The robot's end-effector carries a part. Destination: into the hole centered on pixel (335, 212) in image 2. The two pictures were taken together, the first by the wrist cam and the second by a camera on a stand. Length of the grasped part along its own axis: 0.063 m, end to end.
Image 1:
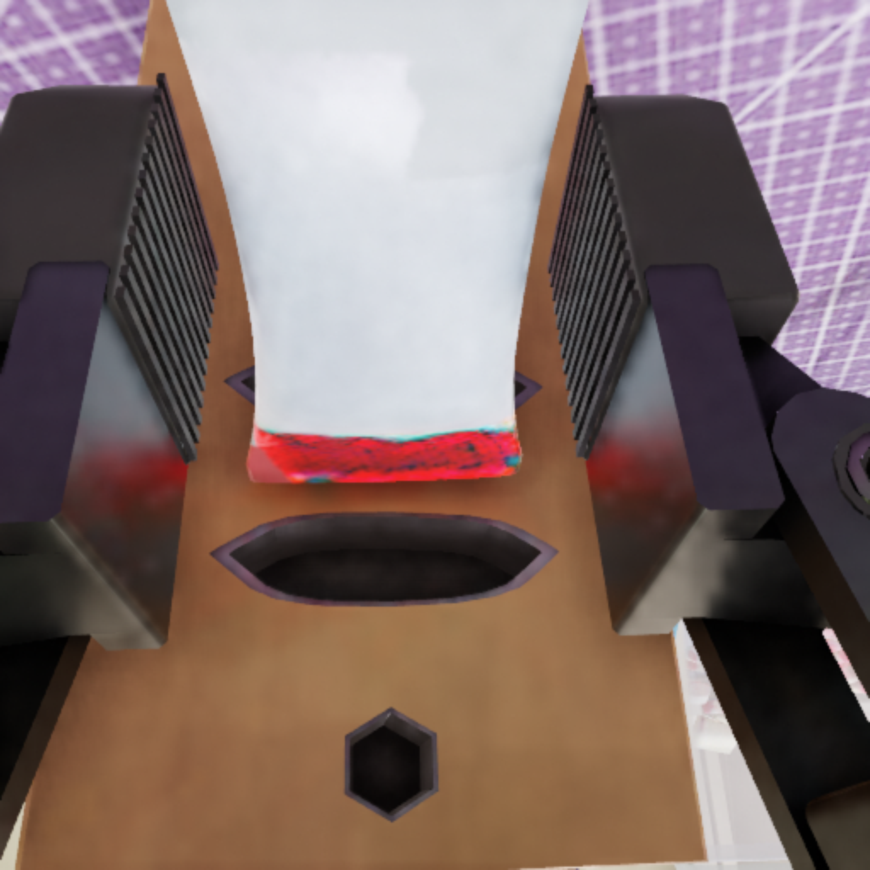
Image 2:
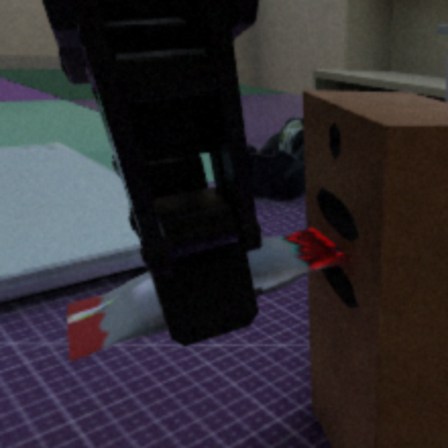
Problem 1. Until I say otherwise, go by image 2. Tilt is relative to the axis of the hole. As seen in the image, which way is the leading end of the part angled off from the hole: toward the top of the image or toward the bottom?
top
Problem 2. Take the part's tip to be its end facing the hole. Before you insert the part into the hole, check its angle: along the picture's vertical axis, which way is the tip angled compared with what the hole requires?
Up
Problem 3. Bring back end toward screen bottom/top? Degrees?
Toward screen top, 12°
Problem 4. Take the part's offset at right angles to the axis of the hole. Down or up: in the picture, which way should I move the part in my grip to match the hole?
up
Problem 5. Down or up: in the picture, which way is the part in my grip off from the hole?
down
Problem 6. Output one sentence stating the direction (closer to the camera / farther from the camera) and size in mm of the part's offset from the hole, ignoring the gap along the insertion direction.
The part is 3 mm farther from the camera.
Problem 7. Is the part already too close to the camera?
No
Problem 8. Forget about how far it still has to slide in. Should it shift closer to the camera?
Yes
